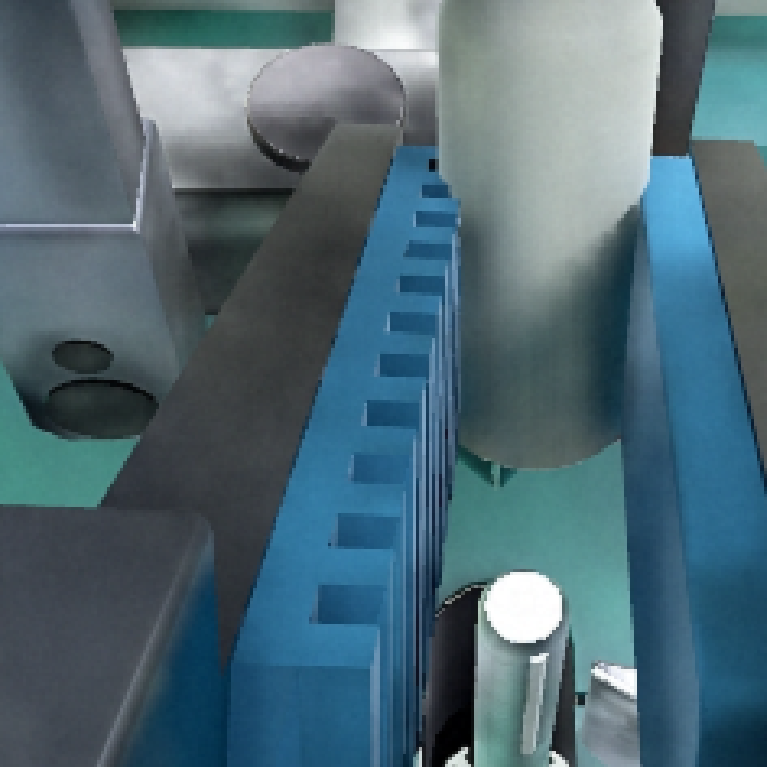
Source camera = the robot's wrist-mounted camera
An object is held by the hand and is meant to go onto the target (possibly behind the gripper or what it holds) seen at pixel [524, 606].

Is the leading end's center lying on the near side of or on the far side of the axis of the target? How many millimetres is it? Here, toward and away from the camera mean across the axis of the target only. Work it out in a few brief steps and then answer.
Leading end at [533, 410], target at [524, 606]
Gap along the axis ≈ 36.4 mm
Pushed straight on, it lands at [515, 640]
Its miss has a component of 34.7 px to the near side
Scale that way ≈ 12.01 px/mm
Offset = 34.7 / 12.01 = 2.9 mm
=> 2.9 mm to the near side
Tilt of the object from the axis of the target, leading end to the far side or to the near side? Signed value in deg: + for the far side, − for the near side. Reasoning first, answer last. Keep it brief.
If it were straight, the object would be seen about 30° from end-on
It's seen about 48° from end-on
Its rear end leans 48 - 30 = 18° to the far side, so its leading end points to the near side
=> -18
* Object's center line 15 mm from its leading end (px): [542, 197]
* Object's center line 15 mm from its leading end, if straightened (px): [544, 265]
